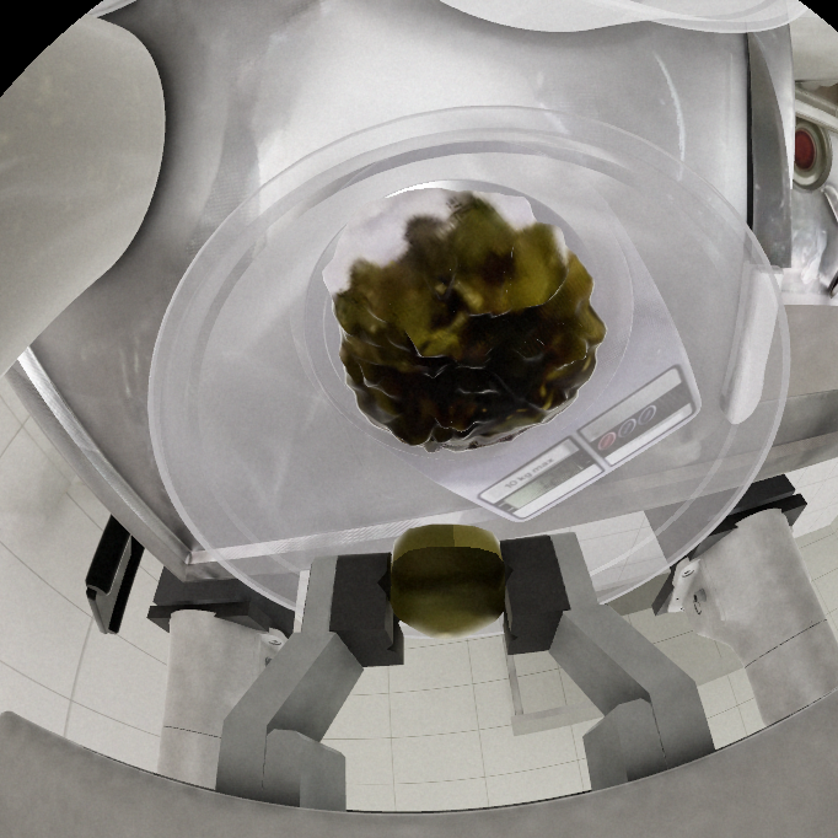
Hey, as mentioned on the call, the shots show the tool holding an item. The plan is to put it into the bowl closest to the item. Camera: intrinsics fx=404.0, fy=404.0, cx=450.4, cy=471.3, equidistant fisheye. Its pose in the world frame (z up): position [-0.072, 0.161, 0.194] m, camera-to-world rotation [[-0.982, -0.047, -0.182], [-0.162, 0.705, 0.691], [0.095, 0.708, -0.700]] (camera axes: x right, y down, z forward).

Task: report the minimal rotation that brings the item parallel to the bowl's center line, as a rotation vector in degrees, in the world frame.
[-7, -3, 0]

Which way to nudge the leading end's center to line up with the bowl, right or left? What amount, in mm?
13.4 mm right

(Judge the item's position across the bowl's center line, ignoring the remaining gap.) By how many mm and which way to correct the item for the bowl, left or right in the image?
13.4 mm right

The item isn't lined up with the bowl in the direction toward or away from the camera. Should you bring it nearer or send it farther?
Farther

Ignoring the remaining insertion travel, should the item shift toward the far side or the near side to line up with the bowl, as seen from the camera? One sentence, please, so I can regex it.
It should shift toward the far side.

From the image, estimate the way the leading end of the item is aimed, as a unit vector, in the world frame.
[-0.06, 0.13, -0.99]

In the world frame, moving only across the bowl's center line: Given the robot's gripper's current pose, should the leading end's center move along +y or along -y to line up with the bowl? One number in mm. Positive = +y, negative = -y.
-1.1

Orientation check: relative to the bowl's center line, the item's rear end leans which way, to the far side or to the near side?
Near side

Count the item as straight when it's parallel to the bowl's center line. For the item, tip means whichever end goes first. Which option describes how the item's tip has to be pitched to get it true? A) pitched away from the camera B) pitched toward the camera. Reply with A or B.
B
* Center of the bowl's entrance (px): [500, 510]
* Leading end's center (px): [445, 566]
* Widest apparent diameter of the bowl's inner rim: 627 px
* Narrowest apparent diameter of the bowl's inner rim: 496 px
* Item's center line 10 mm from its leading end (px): [447, 608]
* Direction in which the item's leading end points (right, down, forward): [-0.06, -0.61, 0.79]
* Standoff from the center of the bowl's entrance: 14.1 mm
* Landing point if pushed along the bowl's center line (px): [439, 512]
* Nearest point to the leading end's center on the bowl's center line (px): [511, 563]
